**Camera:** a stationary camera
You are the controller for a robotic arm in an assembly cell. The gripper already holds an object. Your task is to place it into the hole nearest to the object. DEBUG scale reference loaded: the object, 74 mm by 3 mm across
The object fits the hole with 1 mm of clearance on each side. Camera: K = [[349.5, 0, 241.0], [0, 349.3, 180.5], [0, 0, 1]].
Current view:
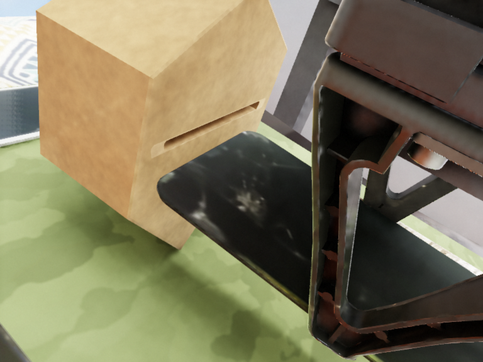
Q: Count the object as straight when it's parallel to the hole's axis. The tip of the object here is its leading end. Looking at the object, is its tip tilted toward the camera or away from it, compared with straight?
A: toward
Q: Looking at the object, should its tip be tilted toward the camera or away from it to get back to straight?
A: away
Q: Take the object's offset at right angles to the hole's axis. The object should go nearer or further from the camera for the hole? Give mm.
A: Further, 14.0 mm.
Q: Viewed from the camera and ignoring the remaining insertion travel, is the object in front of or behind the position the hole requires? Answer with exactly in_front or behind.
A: in_front
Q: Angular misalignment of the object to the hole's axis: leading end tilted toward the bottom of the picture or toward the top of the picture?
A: up
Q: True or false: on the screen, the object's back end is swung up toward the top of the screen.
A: False
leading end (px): (208, 152)
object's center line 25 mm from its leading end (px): (257, 186)
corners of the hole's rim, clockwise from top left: (164, 141), (259, 100), (256, 109), (162, 152)
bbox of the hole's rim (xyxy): [162, 100, 259, 152]
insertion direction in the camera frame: [-0.81, -0.51, 0.27]
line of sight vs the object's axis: 70°
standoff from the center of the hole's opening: 8.5 mm
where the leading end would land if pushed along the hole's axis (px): (192, 142)
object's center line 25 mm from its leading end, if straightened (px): (258, 183)
